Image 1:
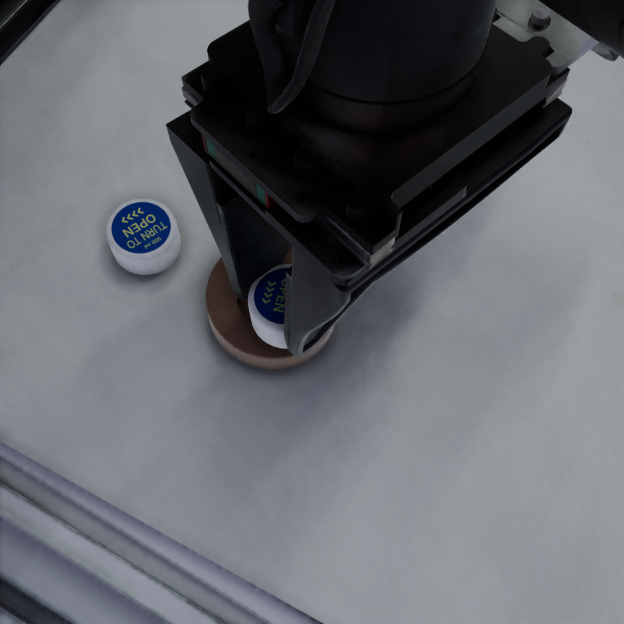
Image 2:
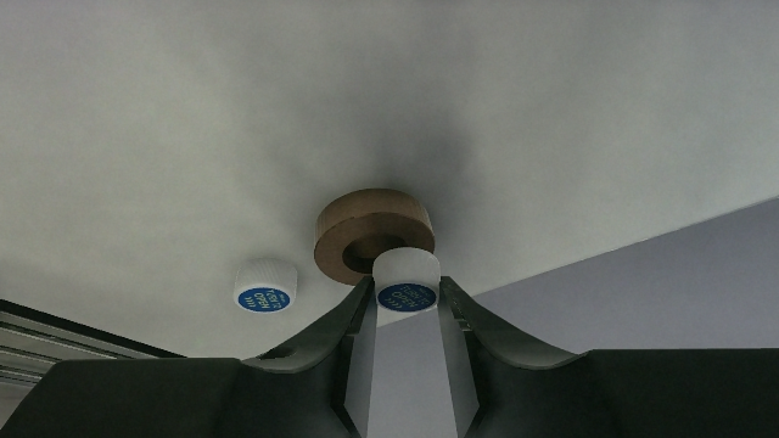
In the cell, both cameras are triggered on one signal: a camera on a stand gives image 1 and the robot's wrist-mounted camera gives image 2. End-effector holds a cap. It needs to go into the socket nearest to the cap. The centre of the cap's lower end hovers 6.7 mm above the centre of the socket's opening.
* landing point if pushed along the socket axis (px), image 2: (403, 255)
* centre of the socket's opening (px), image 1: (273, 294)

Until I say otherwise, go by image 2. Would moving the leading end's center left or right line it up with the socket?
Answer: left

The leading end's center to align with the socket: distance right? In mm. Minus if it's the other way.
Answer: -12.8

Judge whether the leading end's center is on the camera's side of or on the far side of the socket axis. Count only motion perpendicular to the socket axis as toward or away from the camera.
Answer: far side

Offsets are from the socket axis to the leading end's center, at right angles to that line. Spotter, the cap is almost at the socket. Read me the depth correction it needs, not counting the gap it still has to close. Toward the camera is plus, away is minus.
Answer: +3.6 mm
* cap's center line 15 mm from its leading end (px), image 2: (406, 296)
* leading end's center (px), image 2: (406, 266)

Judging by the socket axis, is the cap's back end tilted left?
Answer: yes

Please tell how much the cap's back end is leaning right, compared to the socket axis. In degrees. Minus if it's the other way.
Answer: -8.5
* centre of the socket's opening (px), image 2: (376, 255)
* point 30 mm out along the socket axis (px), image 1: (275, 263)
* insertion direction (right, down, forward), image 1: [-0.07, 0.37, 0.93]
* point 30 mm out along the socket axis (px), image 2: (383, 315)
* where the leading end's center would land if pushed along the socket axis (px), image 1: (288, 320)
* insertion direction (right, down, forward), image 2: [-0.13, -0.73, 0.67]
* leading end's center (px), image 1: (288, 314)

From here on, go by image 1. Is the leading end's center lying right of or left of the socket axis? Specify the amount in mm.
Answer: right, 6.9 mm

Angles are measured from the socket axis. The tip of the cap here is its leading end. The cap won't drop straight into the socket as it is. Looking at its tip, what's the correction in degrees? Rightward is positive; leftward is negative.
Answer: -6.0°

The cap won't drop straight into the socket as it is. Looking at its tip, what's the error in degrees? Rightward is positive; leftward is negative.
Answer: +6.0°
